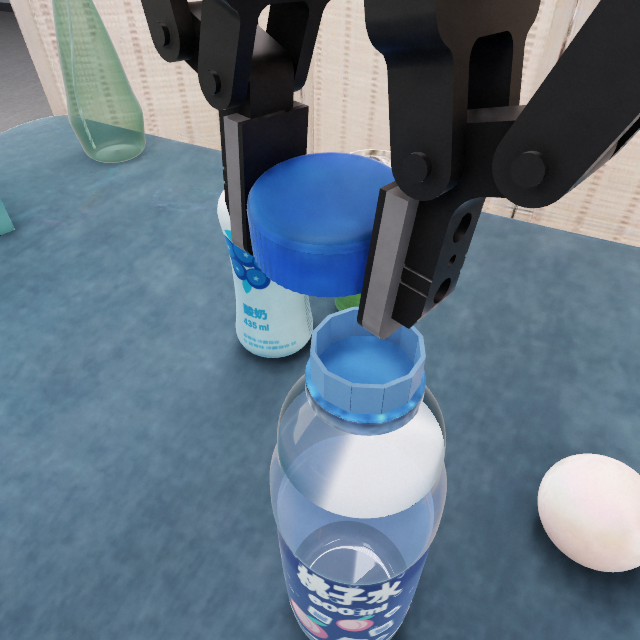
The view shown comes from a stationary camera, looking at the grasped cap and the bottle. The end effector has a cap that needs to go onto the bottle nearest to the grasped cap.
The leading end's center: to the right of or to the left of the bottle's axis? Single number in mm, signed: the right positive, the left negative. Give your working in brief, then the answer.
Leading end at (330, 243), bottle at (367, 343)
Gap along the axis ≈ 32.5 mm
Pushed straight on, it lands at (329, 333)
Its miss has a component of 38.8 px to the left
Scale that way ≈ 3.34 px/mm
Offset = 38.8 / 3.34 = 11.6 mm
Answer: -11.6
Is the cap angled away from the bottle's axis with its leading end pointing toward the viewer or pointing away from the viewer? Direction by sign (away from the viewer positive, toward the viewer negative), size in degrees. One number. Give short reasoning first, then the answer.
If it were straight, the cap would be seen about 57° from end-on
It's seen about 51° from end-on
Its tail end leans 57 - 51 = 6° toward the viewer, so its leading end points away from the viewer
Answer: +6
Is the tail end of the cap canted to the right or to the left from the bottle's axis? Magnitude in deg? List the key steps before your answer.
Leading end at (330, 243)
10 mm back along its center line: (330, 210)
If it were straight, that would be at (331, 208)
The difference has a component of 0.5 px to the left
At about 4.09 px/mm, that's 0.5 / 4.09 = 0.1 mm
Its tail end leans asin(0.1 / 10) = 1° that way, so its leading end points to the right
Answer: 1° left
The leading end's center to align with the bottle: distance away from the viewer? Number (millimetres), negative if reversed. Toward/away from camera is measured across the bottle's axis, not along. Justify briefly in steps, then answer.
Leading end at (330, 243), bottle at (367, 343)
Gap along the axis ≈ 32.5 mm
Pushed straight on, it lands at (329, 333)
Its miss has a component of 8.3 px away from the viewer
Scale that way ≈ 2.34 px/mm
Offset = 8.3 / 2.34 = 3.5 mm
Answer: -3.5
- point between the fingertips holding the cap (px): (327, 258)
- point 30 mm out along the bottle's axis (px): (375, 261)
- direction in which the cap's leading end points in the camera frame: [0.02, 0.67, 0.74]
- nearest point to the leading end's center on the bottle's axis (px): (375, 252)
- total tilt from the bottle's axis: 6°
